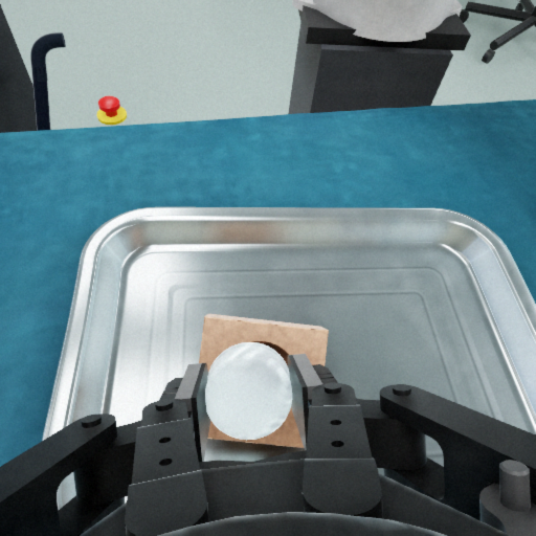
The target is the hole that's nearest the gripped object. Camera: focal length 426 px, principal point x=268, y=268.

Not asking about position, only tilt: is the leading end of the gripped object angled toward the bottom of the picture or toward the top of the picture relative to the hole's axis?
up
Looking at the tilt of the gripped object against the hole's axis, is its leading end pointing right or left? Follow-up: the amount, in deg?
left, 2°
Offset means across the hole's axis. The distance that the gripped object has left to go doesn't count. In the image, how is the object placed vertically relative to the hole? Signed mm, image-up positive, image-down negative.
+5.7 mm
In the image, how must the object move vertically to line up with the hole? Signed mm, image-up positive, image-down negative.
-5.7 mm
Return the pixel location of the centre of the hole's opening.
x=258, y=382
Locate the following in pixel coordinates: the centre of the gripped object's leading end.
x=249, y=381
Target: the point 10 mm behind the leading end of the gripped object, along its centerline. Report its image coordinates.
x=249, y=391
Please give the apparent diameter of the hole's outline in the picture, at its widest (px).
83 px
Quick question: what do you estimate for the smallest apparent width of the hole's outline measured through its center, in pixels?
81 px
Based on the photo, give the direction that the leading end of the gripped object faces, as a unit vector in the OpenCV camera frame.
[-0.07, -0.10, 0.99]
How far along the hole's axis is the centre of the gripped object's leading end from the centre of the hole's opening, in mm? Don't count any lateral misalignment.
Unclear when looking along the axis: about 18 to 39 mm. A look from the side would settle it.
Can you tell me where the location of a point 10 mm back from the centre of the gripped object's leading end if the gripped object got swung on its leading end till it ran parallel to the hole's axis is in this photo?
x=249, y=387
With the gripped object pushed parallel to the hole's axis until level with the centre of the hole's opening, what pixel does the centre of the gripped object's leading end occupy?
x=249, y=369
